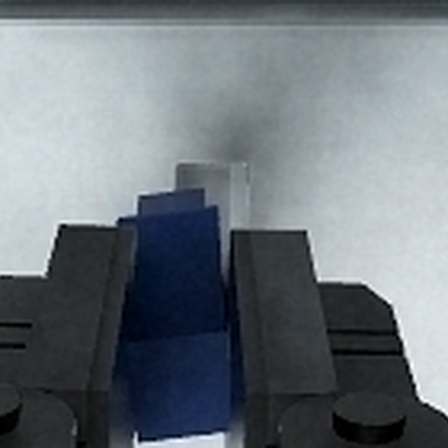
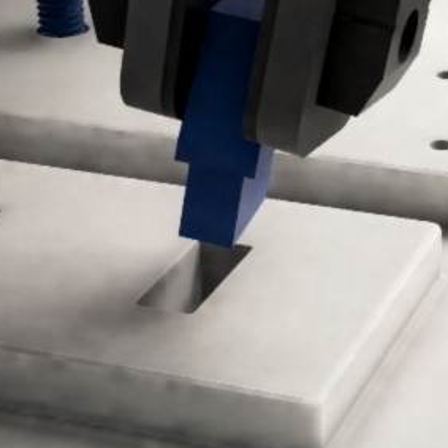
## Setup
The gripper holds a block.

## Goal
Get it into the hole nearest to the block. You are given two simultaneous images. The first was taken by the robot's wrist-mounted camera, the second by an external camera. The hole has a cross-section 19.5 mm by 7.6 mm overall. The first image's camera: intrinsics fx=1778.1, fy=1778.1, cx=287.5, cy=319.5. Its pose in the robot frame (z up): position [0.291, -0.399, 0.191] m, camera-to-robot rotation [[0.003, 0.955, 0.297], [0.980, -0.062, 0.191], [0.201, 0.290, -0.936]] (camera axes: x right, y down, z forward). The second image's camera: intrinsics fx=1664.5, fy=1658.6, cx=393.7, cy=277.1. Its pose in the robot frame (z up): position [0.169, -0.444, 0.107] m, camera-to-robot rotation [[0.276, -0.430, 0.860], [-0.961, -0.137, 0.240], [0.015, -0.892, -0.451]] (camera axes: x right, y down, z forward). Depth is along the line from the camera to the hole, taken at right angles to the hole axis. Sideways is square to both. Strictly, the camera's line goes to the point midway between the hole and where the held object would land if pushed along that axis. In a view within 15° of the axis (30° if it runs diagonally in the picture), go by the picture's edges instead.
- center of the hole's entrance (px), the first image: (210, 255)
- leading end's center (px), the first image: (184, 277)
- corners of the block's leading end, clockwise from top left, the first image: (138, 195), (204, 187), (227, 356), (164, 363)
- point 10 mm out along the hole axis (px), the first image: (226, 281)
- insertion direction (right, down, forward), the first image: [-0.20, -0.29, 0.94]
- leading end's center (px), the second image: (223, 215)
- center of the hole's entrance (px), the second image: (195, 273)
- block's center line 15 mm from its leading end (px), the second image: (242, 99)
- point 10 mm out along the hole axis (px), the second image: (192, 200)
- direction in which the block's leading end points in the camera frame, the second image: [-0.19, 0.90, 0.40]
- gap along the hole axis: 9 mm
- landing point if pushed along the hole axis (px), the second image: (225, 279)
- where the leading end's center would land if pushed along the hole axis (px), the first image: (171, 255)
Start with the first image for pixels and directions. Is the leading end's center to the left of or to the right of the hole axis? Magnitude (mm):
3 mm left
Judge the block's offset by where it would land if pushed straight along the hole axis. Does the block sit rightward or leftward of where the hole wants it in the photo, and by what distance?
Leftward, 3 mm
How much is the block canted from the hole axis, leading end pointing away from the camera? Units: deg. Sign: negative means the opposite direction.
-0.6
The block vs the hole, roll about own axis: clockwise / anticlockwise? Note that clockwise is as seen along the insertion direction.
anticlockwise
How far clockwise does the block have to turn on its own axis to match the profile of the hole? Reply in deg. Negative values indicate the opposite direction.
8.6
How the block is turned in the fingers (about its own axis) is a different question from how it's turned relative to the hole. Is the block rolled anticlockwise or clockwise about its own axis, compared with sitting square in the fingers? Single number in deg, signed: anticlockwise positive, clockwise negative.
8.8
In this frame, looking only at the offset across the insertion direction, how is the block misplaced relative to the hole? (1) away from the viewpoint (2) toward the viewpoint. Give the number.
2
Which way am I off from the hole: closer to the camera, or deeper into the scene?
Closer to the camera.
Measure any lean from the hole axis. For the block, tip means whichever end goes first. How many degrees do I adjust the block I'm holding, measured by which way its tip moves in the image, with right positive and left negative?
-10.5°
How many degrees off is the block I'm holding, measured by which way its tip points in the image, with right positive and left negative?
10.5°
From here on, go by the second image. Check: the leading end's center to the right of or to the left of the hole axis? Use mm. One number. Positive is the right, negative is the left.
4
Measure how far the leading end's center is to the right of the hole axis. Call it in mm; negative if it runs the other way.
4
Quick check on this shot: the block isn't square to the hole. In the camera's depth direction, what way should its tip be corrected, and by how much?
Away from the camera, 1.6°
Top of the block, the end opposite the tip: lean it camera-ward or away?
Camera-ward
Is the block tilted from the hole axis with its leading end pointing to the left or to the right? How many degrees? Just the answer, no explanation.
10.4° left
